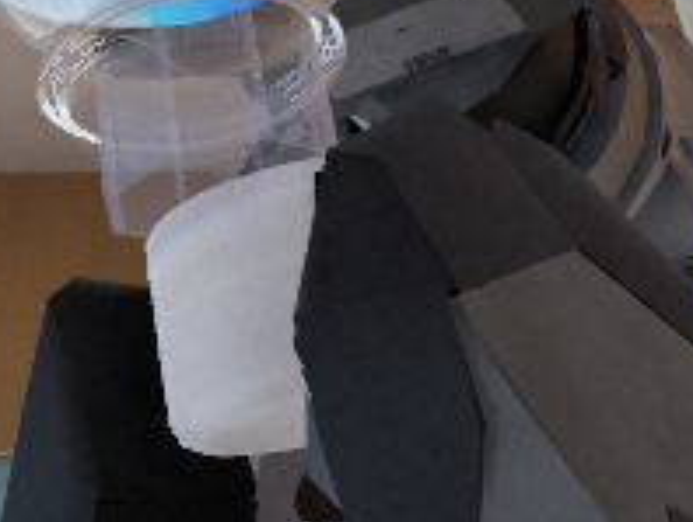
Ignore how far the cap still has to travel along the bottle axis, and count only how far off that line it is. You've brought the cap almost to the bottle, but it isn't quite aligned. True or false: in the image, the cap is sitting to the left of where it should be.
False

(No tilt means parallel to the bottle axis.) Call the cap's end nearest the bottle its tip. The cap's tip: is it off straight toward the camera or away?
Toward, by 4°.

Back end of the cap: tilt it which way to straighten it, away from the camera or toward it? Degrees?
Toward the camera, 4°
